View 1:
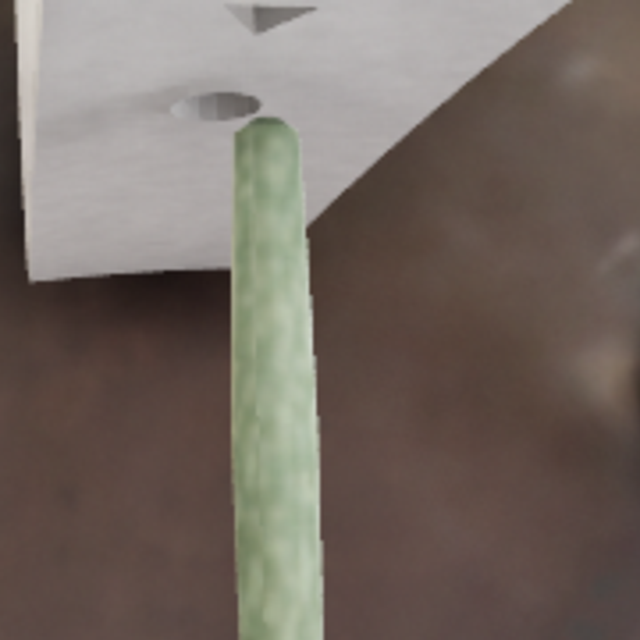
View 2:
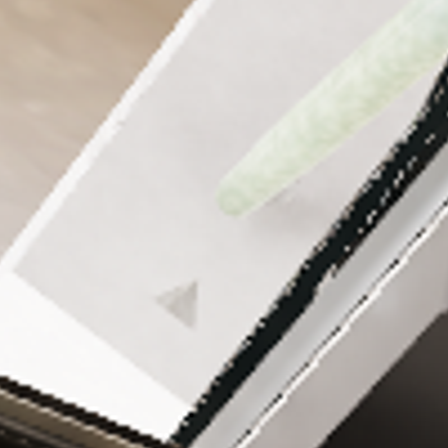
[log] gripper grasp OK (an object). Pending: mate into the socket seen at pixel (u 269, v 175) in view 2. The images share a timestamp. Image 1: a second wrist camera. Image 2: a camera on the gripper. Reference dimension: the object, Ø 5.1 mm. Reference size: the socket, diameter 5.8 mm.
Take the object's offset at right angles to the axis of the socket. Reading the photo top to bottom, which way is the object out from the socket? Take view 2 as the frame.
Toward the bottom

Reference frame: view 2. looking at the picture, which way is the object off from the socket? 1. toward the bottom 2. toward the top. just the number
1

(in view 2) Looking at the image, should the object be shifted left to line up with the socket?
No

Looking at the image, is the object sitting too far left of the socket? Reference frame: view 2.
Yes

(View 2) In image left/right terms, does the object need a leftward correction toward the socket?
No
